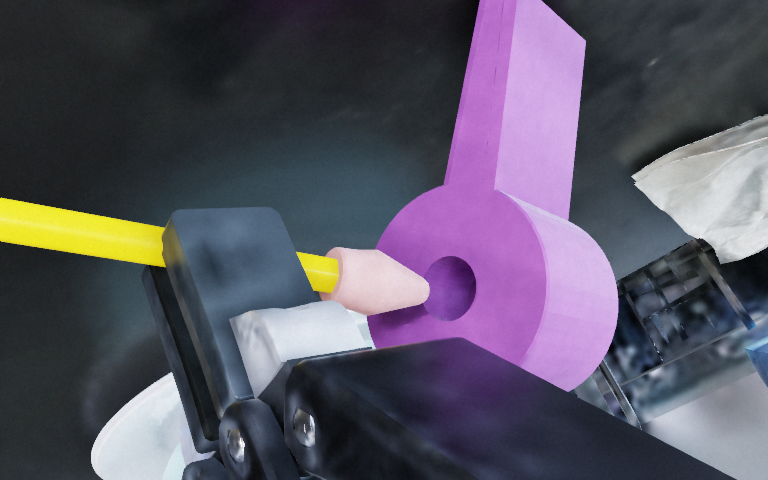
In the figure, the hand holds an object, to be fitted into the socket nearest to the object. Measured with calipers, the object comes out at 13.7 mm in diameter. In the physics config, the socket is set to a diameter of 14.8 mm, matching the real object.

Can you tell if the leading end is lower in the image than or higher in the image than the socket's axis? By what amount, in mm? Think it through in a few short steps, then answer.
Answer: Leading end at x=423, y=291, socket at x=447, y=288
Gap along the axis ≈ 9.9 mm
Pushed straight in, it lands at x=448, y=296
Its miss has a component of 7.8 px down in the image
Scale that way ≈ 4.47 px/mm
Offset = 7.8 / 4.47 = 1.7 mm
So: 1.7 mm lower
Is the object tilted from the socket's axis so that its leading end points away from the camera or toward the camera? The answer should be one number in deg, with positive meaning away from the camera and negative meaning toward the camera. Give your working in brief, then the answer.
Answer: If it were straight, the object would be seen about 36° from end-on
It's seen about 58° from end-on
Its back end leans 58 - 36 = 22° away from the camera, so its leading end points toward the camera
So: -22
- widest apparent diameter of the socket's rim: 66 px
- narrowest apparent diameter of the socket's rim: 55 px
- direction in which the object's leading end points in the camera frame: [0.86, 0.17, 0.48]
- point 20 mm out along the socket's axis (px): x=393, y=276
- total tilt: 21°
